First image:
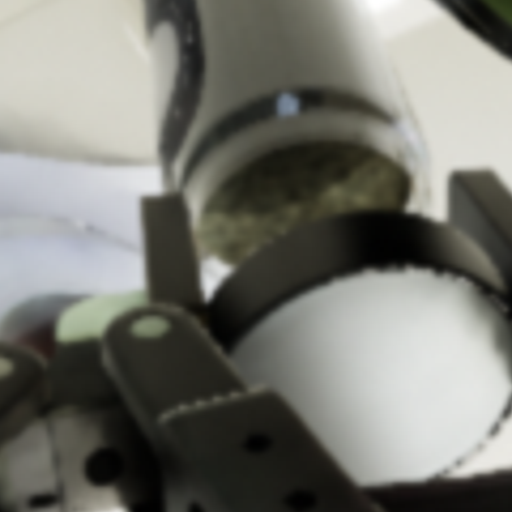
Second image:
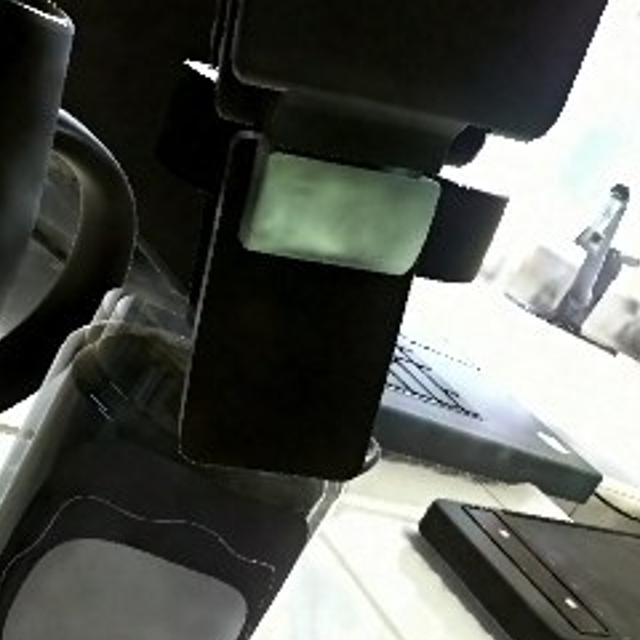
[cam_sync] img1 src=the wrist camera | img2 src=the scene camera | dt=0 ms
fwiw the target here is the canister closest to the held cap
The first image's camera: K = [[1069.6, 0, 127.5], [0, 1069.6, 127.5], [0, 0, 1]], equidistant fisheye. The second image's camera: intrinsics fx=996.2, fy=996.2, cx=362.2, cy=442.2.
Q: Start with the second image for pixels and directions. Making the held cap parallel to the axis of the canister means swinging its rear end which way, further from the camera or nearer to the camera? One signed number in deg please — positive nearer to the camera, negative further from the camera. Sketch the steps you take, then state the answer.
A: If it were straight, the held cap would be seen about 83° from end-on
It's seen about 82° from end-on
Its rear end leans 83 - 82 = 1° nearer to the camera, so its leading end points further from the camera
Answer: -1
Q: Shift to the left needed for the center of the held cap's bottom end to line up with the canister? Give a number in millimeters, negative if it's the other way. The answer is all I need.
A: -0.5
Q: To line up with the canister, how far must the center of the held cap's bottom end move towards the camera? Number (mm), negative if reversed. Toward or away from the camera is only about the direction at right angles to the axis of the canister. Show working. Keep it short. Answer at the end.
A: The second image: leading end at (319, 214), canister at (219, 397)
The first image: leading end at (351, 342), canister at (304, 207)
Let g be the gap along the axis, d the offset away from the second image's camera, and s the offset to the right in the second image
s ≈ -0.5 mm
In the second image it looks 27.6 mm out along the axis: 0.95 g + 0.32 d = 27.6
In the first image it looks 1.9 mm across the axis (right is positive): 0.91 d - 0.41 s = 1.9
Solving: g = 28.4 mm, d = 1.9 mm
Answer: 1.9
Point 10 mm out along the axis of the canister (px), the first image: (315, 251)
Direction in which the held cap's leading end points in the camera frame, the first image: [-0.04, -0.48, 0.87]
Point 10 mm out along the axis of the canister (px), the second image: (253, 336)
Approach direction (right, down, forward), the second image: [-0.51, 0.81, 0.29]
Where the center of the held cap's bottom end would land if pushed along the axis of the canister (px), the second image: (218, 391)
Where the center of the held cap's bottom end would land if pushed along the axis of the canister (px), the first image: (316, 205)
